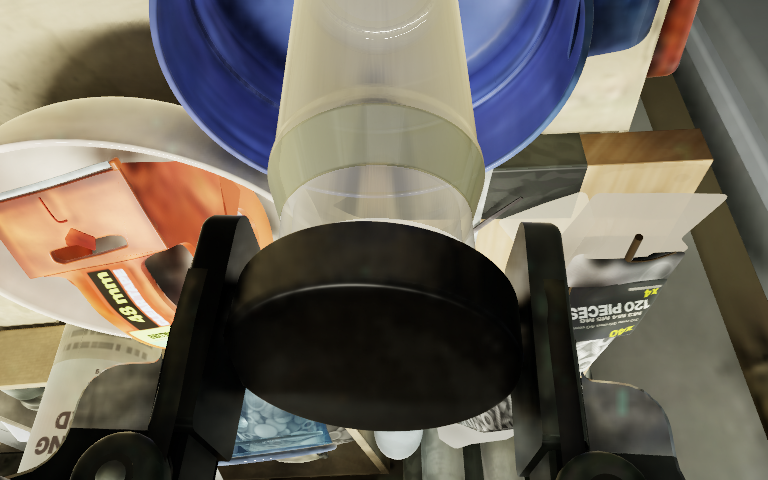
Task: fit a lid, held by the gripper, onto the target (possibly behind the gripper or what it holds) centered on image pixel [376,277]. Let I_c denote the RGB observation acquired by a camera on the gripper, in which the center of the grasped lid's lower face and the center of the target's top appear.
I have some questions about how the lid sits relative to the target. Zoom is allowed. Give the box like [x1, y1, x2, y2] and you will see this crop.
[180, 30, 590, 440]
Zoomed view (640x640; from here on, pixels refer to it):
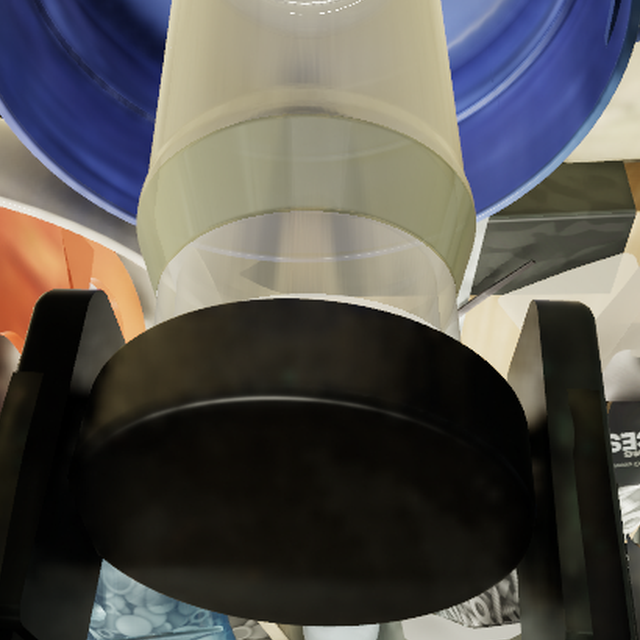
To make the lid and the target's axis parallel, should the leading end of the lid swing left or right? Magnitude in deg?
Left, 4°
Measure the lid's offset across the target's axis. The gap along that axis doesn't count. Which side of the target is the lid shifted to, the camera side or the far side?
The camera side, 7 mm.
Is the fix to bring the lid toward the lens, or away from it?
Away from the lens, 7 mm.
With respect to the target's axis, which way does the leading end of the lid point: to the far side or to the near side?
Far side
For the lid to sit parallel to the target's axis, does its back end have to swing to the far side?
Yes
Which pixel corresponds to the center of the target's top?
(306, 385)
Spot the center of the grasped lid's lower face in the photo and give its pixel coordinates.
(306, 444)
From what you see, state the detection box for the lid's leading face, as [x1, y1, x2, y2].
[88, 295, 527, 547]
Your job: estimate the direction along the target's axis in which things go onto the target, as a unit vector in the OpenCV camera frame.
[-0.01, -0.83, 0.56]
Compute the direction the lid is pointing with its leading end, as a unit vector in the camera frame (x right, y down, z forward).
[0.06, -0.75, 0.66]
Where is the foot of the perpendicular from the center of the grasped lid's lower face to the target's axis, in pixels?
(307, 469)
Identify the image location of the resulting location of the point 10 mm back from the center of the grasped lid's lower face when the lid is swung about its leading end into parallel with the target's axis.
(306, 527)
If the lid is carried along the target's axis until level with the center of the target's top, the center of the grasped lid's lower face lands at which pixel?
(306, 357)
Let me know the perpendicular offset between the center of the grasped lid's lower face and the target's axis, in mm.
7 mm
